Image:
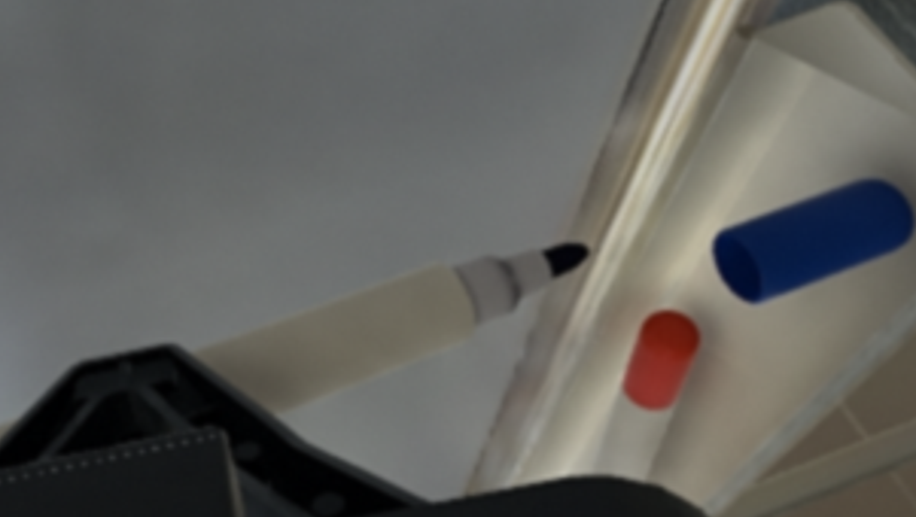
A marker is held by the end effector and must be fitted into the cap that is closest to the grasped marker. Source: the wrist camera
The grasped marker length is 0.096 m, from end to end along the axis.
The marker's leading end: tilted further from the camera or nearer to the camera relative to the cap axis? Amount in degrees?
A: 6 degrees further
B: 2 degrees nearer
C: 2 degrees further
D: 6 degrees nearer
A
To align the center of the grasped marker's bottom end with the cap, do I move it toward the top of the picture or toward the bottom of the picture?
Down
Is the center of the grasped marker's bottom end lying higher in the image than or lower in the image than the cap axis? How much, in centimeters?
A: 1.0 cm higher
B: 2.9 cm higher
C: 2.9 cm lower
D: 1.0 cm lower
A
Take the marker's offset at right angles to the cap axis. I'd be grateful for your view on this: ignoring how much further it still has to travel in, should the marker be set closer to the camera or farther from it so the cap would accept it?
farther
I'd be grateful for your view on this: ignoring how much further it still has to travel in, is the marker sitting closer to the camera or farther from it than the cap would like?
closer
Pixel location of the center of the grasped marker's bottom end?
x=587, y=249
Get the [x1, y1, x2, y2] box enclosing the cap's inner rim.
[715, 236, 761, 298]
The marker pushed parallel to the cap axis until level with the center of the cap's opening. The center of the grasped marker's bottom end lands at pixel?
x=714, y=198
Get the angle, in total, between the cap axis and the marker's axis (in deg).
6 degrees
